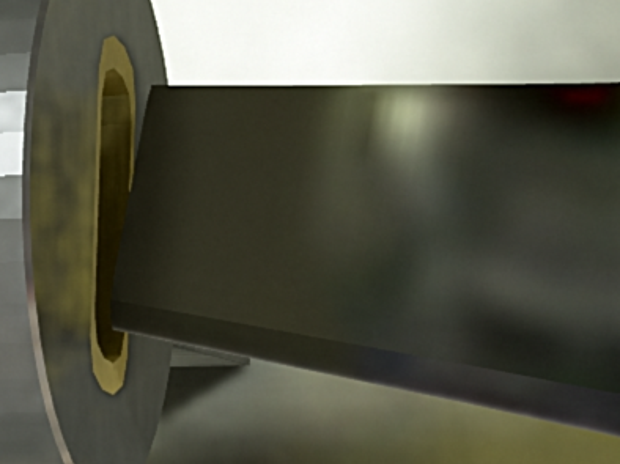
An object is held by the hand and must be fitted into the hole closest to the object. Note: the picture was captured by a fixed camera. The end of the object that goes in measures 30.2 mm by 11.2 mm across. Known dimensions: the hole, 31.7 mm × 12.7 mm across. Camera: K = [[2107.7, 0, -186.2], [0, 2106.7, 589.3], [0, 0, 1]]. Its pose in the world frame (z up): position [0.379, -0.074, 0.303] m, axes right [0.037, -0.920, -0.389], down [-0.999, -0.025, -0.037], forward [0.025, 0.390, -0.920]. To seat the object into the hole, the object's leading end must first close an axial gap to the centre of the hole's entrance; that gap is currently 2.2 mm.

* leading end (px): [133, 207]
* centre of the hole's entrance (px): [113, 216]
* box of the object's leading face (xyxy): [110, 83, 155, 331]
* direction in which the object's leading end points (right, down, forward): [-0.96, -0.15, 0.25]
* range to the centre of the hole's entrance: 23.7 cm
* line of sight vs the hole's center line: 75.1°
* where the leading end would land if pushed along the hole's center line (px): [114, 208]
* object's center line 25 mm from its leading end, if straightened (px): [367, 196]
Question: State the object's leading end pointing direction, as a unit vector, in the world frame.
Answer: [0.12, 0.98, 0.15]
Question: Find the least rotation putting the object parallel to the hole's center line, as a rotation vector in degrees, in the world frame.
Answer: [-9, 0, 7]
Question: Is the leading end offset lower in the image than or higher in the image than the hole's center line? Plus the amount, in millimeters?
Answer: 0.8 mm higher
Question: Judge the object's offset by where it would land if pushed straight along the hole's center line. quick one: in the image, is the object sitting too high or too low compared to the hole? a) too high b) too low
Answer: a
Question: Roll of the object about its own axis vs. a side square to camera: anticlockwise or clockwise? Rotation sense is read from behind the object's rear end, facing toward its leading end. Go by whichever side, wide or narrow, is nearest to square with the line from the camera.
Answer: clockwise
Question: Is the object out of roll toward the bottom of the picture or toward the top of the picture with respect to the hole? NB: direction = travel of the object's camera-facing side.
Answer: up
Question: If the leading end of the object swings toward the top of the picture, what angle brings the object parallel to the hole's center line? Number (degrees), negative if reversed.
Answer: -8.3
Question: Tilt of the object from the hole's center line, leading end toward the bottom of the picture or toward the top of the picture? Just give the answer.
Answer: up
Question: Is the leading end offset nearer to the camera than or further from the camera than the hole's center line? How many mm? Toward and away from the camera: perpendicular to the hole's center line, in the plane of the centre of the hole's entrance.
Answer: 0.2 mm further
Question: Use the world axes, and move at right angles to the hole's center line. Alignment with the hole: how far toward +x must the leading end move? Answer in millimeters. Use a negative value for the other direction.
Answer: -0.9
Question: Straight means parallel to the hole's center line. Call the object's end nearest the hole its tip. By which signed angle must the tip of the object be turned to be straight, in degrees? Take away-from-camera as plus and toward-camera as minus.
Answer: +7.1°
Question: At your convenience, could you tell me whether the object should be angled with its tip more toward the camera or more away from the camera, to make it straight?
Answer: Away
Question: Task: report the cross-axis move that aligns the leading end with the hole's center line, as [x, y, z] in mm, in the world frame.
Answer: [-0.9, 0.0, 0.1]
